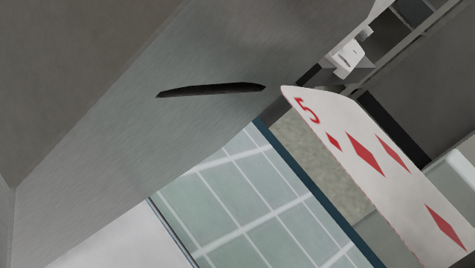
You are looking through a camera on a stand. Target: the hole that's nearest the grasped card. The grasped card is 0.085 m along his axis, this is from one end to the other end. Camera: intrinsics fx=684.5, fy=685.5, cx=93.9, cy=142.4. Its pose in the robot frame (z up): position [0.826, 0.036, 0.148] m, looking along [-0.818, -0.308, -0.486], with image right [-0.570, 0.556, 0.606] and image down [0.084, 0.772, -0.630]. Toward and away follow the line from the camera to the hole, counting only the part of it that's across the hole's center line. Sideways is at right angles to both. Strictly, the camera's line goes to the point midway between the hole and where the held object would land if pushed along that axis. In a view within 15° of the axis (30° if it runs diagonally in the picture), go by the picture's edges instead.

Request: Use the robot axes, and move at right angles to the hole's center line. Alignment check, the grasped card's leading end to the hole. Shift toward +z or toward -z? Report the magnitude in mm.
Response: 10.3 mm -z
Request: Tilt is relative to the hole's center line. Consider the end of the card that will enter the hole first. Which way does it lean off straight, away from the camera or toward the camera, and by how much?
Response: Away from the camera, 7°
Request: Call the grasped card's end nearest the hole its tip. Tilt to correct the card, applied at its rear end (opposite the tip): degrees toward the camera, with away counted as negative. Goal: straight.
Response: -7°
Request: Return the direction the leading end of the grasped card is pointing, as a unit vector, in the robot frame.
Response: [-0.12, -0.99, -0.03]
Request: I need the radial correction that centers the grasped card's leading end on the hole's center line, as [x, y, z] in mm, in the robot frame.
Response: [27.2, 0.0, -10.3]
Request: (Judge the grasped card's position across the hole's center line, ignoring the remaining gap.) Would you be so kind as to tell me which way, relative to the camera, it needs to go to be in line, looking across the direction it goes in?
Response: Toward the camera
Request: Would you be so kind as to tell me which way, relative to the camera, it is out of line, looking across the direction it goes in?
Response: Away from the camera
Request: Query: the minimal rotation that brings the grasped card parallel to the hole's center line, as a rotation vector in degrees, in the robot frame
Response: [-2, 0, 7]
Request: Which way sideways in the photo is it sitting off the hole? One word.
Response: right
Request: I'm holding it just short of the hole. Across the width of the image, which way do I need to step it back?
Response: To the left.
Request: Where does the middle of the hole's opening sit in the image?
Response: [221, 88]
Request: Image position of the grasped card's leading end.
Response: [322, 92]
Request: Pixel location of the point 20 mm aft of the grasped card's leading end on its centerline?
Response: [375, 152]
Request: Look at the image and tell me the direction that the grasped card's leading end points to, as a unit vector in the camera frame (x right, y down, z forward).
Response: [-0.50, -0.76, 0.42]
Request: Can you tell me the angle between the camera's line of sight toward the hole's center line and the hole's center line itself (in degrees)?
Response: 75
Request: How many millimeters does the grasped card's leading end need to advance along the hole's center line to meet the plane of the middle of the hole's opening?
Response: 11.3 mm
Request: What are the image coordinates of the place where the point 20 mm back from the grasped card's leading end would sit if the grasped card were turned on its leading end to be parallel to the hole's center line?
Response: [375, 153]
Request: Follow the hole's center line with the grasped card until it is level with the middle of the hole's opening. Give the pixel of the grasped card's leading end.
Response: [293, 59]
